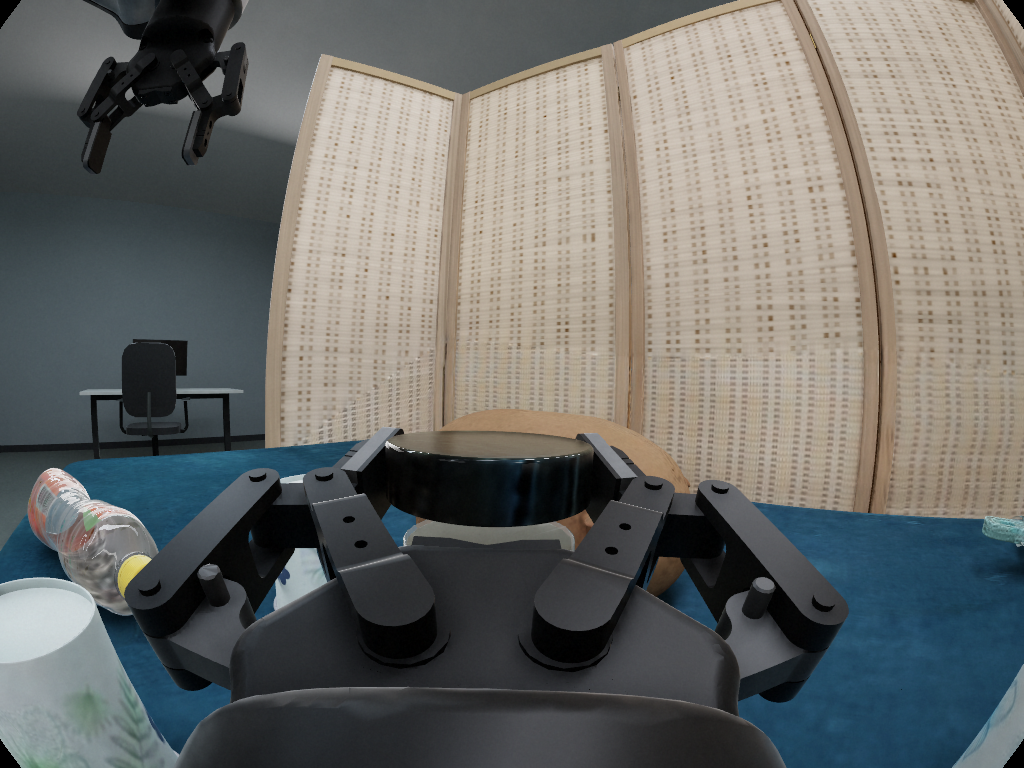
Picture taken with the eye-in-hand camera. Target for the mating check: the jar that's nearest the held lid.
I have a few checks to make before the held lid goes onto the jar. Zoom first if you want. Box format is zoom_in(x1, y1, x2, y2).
zoom_in(350, 370, 660, 680)
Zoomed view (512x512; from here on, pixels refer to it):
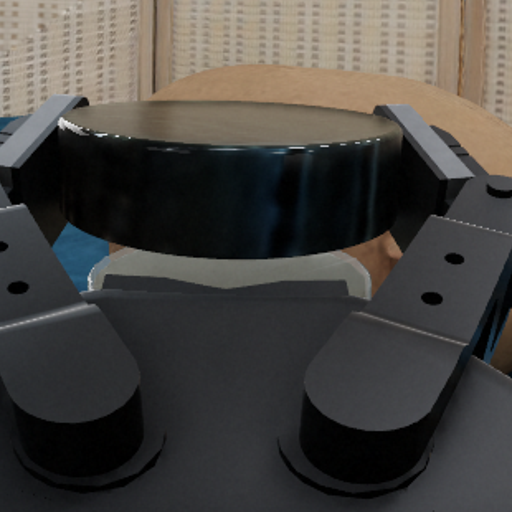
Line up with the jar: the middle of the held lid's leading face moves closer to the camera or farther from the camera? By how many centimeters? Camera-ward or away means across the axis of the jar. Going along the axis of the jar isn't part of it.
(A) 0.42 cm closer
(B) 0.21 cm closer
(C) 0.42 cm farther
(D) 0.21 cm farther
C
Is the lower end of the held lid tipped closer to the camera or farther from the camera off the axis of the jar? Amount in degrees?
closer, 1.0°
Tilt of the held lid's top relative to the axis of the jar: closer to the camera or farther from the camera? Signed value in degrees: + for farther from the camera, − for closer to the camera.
1.0
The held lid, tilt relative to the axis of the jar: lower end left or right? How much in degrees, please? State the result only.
left, 1.2°
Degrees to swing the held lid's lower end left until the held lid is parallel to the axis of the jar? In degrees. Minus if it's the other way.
-1.2
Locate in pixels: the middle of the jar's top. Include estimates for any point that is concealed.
[229, 273]
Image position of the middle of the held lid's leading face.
[228, 206]
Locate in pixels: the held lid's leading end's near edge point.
[228, 260]
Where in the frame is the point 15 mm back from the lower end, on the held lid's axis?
[230, 130]
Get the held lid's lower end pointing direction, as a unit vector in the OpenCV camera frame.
[-0.03, 1.00, 0.00]
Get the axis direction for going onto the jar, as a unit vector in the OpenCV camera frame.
[-0.01, 1.00, 0.01]
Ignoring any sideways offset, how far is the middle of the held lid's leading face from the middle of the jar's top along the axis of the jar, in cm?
1.56 cm
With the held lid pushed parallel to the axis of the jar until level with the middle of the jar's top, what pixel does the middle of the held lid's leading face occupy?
[228, 280]
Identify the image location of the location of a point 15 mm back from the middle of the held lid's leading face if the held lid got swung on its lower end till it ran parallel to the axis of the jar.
[228, 130]
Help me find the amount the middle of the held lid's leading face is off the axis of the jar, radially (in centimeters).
0.42 cm
